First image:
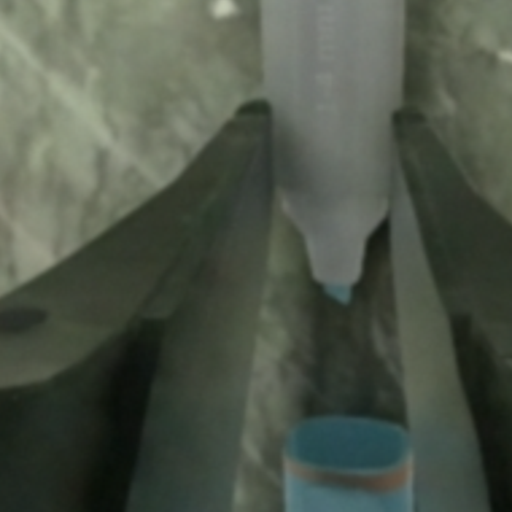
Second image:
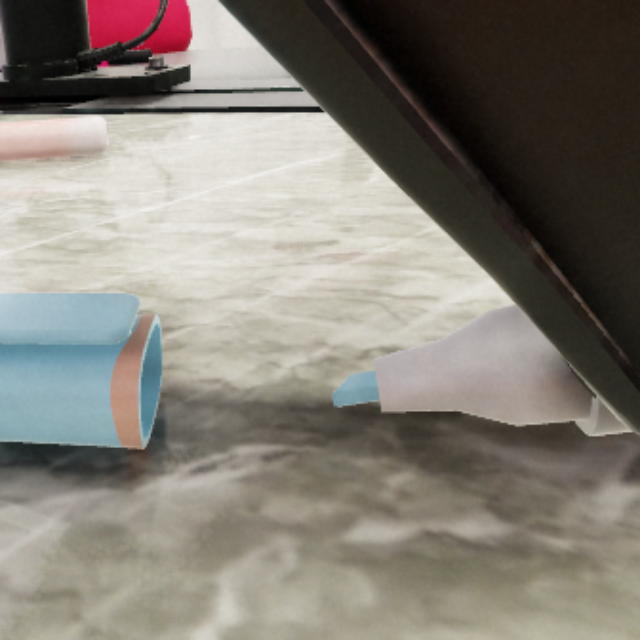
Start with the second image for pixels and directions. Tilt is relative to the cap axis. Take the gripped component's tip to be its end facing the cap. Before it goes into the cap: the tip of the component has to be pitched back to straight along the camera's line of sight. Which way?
Toward the lens
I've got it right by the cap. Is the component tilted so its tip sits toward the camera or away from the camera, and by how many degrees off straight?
Tip away from the camera, 11°
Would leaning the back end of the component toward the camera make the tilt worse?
Yes
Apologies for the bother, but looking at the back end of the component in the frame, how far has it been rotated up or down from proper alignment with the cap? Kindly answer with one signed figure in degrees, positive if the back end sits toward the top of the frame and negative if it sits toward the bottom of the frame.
+11°
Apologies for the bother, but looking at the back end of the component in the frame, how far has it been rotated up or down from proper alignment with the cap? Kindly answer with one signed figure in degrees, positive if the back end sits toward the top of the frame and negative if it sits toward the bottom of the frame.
+11°
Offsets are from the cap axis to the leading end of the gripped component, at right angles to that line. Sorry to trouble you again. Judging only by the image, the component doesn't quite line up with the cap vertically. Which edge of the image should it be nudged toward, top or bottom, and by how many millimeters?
Top, 2 mm
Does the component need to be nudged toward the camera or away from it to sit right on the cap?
Toward it
